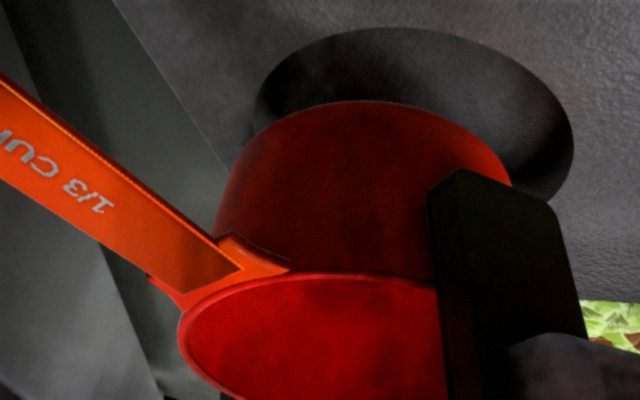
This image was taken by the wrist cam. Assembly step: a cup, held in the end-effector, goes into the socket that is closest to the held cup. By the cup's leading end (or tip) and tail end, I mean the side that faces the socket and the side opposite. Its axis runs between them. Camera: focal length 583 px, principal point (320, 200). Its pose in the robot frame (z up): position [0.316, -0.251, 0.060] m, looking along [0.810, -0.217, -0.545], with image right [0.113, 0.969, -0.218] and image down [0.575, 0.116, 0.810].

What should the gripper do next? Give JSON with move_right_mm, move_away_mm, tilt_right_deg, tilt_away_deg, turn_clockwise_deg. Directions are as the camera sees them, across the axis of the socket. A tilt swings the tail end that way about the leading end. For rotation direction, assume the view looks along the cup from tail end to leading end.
{"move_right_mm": 5.6, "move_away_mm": -12.8, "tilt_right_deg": -6, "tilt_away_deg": 5, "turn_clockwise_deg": 0}
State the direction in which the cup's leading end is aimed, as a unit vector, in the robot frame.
[0.08, -0.12, -0.99]
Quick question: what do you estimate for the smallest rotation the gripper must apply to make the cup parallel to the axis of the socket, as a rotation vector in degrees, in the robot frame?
[7, 4, 0]
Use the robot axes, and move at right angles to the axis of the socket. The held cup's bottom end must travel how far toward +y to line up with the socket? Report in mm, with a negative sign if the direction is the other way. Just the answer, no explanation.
7
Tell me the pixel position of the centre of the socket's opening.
(403, 154)
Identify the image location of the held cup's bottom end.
(367, 200)
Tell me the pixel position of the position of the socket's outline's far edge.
(385, 233)
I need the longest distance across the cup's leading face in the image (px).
276 px
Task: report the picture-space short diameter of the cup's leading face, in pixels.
177 px
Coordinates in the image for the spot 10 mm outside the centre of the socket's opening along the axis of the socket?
(396, 193)
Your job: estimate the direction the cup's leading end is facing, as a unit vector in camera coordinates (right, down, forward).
[0.11, -0.77, 0.63]
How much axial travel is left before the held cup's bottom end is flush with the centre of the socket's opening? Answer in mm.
4 mm
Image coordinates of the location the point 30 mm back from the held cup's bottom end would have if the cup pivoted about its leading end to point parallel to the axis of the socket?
(340, 326)
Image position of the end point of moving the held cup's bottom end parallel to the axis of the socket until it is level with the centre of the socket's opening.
(371, 185)
